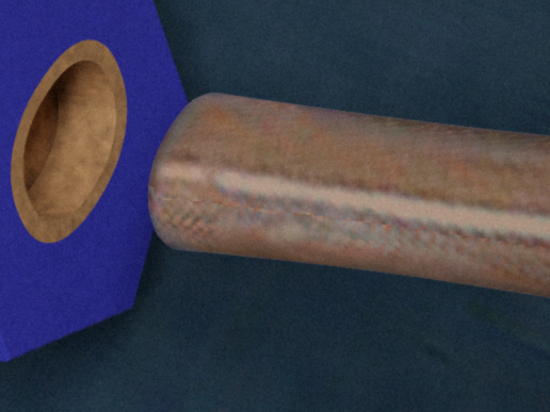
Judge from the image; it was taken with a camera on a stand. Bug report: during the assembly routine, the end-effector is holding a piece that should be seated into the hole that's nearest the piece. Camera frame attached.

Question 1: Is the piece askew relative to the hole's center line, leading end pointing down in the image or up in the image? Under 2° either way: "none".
none
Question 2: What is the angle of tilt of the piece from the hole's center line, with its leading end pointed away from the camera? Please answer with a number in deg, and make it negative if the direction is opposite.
0
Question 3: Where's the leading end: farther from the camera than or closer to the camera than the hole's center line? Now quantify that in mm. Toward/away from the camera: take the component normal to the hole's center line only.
5.8 mm farther
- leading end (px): (186, 169)
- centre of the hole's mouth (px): (70, 141)
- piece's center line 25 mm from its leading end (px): (322, 187)
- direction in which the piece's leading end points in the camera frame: [-0.83, -0.15, 0.54]
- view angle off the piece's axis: 60°
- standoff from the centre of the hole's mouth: 18.9 mm
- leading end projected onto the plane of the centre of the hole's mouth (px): (87, 157)
